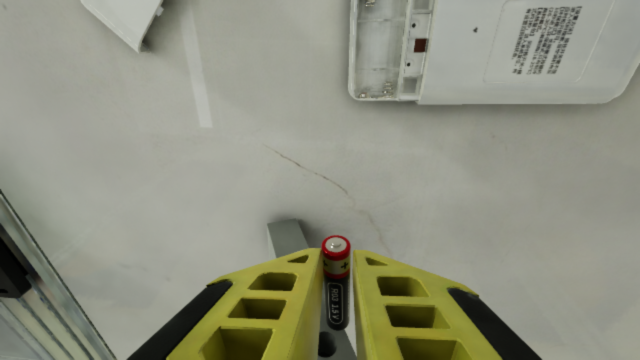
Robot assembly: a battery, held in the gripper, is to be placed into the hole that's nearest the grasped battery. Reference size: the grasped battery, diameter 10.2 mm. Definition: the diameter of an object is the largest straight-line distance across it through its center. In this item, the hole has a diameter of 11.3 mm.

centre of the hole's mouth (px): [324, 344]
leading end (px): [337, 319]
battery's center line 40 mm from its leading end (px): [336, 251]
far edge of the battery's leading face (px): [338, 308]
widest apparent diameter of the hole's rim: 26 px
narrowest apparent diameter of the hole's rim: 25 px
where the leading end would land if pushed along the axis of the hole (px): [335, 339]

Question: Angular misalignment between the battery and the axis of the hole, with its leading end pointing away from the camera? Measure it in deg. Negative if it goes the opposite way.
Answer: 1

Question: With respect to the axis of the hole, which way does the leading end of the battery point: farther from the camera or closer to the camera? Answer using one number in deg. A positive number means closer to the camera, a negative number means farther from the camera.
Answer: -1

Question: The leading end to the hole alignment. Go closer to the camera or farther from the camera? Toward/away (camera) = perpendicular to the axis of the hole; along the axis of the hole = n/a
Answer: closer

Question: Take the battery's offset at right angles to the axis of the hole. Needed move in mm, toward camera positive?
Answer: 2.6 mm

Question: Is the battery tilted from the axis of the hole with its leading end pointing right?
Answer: yes
